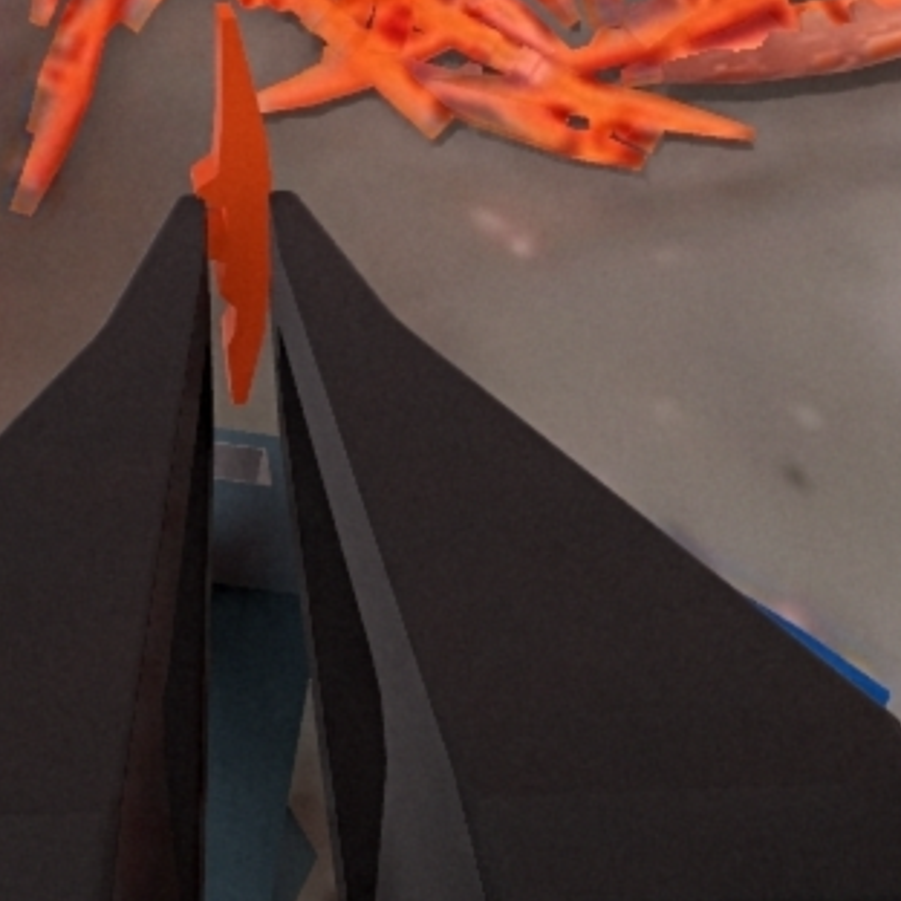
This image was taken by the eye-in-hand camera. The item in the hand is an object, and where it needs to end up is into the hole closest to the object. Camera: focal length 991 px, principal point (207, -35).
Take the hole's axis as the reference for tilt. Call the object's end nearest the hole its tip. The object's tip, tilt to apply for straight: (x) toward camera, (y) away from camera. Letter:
x
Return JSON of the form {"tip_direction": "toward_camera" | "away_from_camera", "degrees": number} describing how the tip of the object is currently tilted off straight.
{"tip_direction": "away_from_camera", "degrees": 13.6}
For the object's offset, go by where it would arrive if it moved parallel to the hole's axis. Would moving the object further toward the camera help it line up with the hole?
No
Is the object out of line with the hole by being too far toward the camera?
Yes
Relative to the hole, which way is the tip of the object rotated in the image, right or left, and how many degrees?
Right, 8.5 degrees
